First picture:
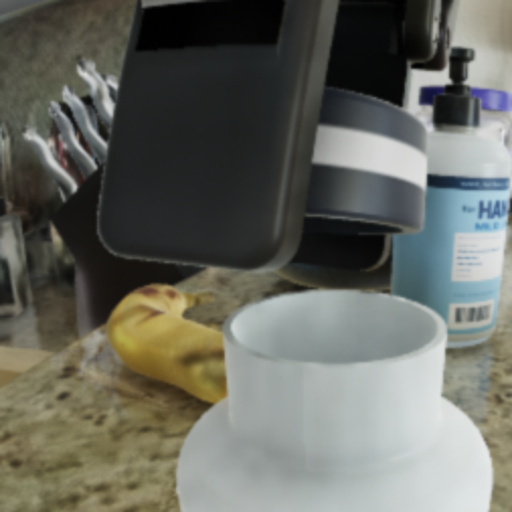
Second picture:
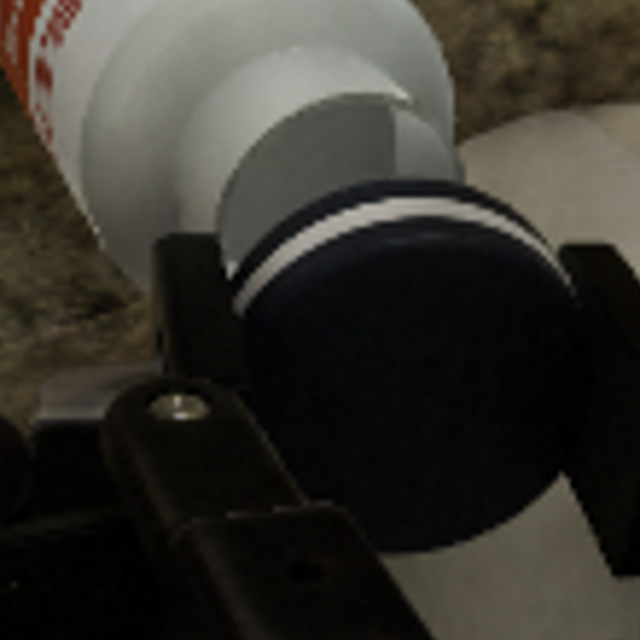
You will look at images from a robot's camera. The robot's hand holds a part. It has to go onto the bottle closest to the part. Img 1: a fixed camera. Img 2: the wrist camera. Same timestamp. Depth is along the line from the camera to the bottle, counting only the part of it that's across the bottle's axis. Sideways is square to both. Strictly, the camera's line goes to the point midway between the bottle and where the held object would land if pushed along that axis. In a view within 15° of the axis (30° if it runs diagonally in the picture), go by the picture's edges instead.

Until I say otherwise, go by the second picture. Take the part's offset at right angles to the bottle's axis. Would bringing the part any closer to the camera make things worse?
No
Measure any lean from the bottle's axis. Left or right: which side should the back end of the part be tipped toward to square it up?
Right
